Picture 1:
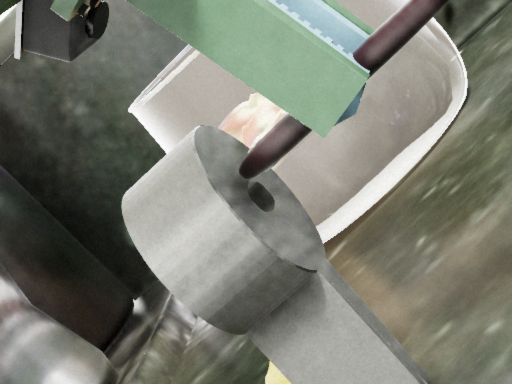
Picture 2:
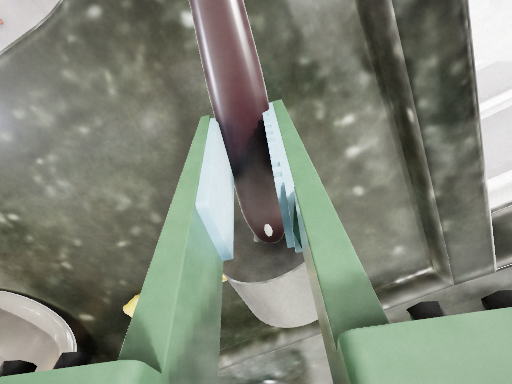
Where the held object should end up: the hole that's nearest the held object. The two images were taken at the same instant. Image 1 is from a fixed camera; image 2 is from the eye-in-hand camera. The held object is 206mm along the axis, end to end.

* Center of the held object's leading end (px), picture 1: [244, 173]
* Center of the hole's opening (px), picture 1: [261, 196]
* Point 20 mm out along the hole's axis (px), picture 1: [306, 156]
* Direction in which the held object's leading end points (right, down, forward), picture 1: [-0.63, 0.57, 0.53]
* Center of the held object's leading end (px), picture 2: [272, 240]
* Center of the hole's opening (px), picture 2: [270, 231]
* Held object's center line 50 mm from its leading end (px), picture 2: [247, 138]
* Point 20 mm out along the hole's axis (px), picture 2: [252, 200]
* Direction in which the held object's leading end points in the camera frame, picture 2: [0.21, 0.84, 0.50]
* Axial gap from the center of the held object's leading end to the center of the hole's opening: 1.7 mm
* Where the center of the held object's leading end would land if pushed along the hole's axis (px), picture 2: [273, 243]
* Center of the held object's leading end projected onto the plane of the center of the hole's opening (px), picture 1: [241, 176]
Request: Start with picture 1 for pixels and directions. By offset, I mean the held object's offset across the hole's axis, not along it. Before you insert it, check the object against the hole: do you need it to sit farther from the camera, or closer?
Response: Farther
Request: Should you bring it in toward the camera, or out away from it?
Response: Out away from it
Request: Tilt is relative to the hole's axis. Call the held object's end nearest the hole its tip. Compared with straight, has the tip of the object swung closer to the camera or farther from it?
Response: farther
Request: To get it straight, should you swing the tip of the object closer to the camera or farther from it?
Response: closer
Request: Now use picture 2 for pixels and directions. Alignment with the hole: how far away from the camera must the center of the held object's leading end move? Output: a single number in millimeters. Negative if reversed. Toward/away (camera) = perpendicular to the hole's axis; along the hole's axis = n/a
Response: 9.0
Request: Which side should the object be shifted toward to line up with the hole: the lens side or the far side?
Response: the far side
